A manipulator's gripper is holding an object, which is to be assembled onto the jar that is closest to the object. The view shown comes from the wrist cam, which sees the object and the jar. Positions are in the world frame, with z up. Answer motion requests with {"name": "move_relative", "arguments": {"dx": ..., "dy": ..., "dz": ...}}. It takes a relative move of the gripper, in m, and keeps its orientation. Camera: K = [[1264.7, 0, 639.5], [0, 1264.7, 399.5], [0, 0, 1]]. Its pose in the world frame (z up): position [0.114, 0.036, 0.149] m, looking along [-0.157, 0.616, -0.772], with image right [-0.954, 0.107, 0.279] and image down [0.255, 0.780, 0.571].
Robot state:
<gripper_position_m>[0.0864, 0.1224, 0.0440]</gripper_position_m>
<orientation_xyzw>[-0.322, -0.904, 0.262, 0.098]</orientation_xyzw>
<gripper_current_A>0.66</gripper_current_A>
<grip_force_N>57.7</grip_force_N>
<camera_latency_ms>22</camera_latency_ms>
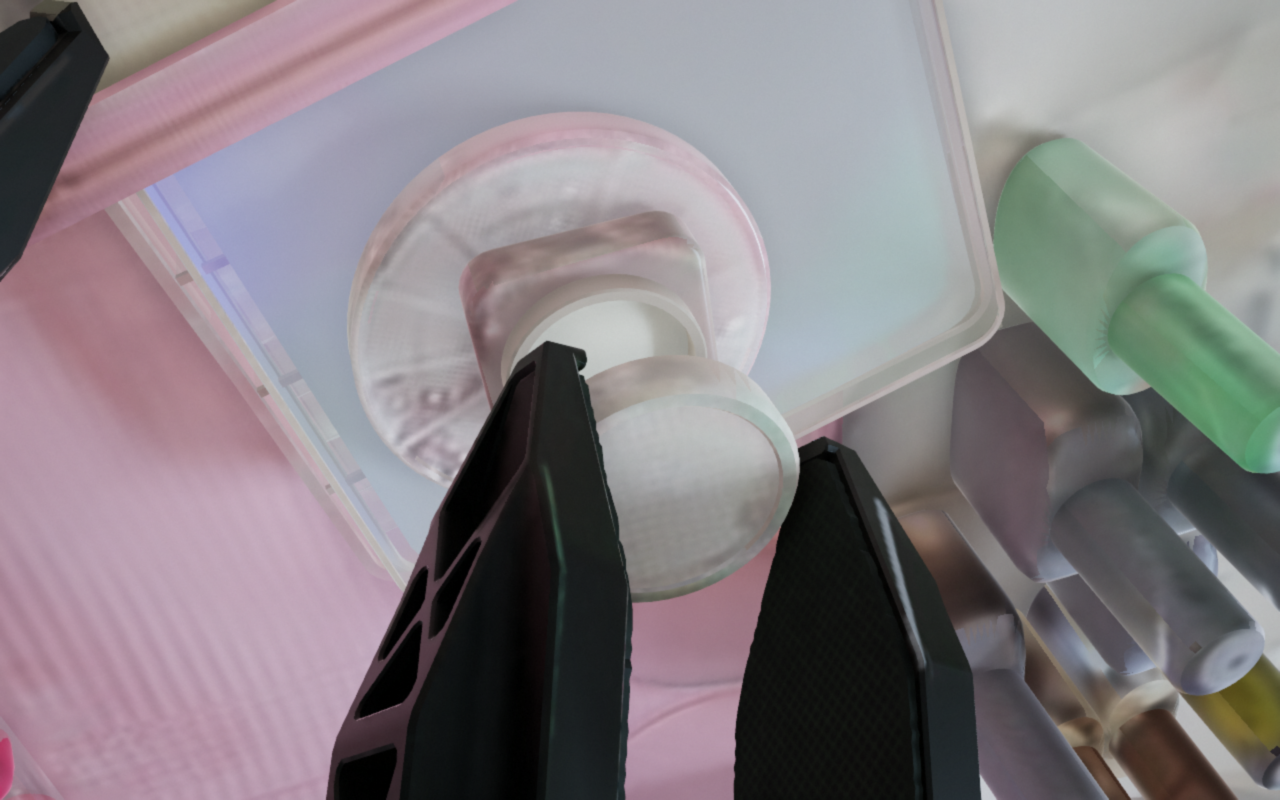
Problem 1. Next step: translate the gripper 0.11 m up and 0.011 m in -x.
{"name": "move_relative", "arguments": {"dx": -0.0110, "dy": 0.0000, "dz": 0.1100}}
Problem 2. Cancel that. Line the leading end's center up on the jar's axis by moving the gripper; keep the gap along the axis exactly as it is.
{"name": "move_relative", "arguments": {"dx": -0.0008, "dy": 0.0019, "dz": 0.0000}}
